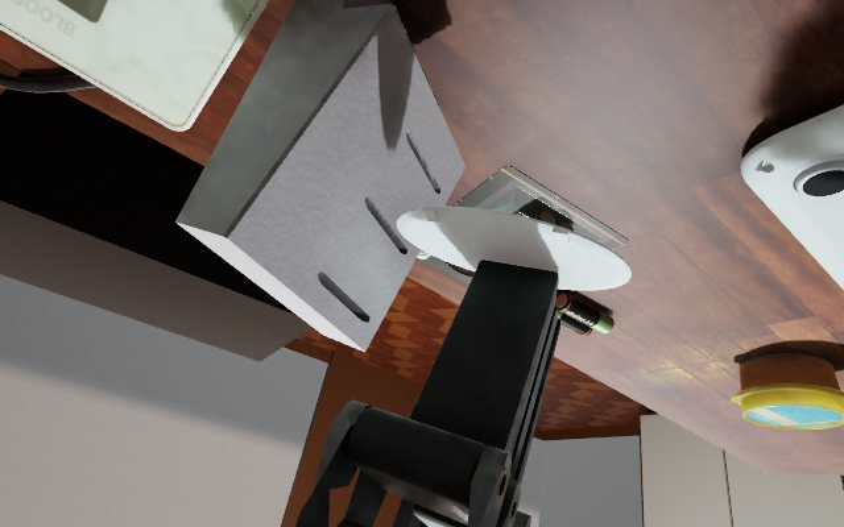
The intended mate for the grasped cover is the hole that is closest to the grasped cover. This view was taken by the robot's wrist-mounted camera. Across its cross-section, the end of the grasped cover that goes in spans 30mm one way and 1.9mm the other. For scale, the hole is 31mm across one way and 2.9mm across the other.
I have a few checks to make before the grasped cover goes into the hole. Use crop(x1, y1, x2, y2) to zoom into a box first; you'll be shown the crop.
crop(340, 20, 710, 390)
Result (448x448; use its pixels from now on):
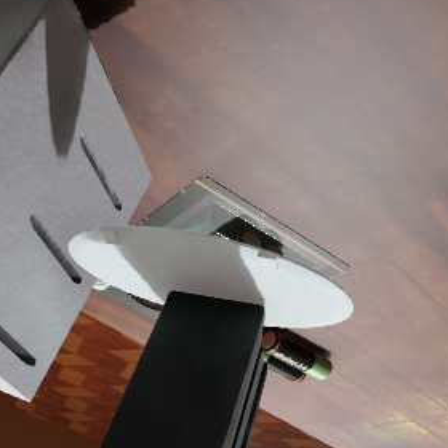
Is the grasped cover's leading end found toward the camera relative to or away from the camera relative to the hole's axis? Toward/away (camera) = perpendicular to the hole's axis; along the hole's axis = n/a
toward
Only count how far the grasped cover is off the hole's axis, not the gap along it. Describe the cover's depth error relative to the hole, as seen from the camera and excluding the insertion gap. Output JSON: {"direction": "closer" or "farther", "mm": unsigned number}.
{"direction": "closer", "mm": 2.1}
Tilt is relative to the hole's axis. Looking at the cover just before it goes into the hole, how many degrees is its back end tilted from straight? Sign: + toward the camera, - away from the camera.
-8°
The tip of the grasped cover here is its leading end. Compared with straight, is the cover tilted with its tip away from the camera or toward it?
It's tilted with its tip toward the camera.
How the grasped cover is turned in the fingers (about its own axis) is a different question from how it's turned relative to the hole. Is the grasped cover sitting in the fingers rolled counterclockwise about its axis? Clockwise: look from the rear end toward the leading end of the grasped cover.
yes
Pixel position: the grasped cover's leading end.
[71, 254]
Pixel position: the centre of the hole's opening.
[57, 252]
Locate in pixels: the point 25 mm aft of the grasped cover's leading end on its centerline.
[160, 271]
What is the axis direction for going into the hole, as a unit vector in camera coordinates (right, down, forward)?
[-0.81, -0.21, 0.54]
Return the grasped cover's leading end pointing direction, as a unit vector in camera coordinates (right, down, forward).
[-0.89, -0.20, 0.41]
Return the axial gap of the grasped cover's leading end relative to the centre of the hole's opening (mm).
6.2
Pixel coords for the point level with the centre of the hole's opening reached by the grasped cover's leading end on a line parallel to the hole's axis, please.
[52, 250]
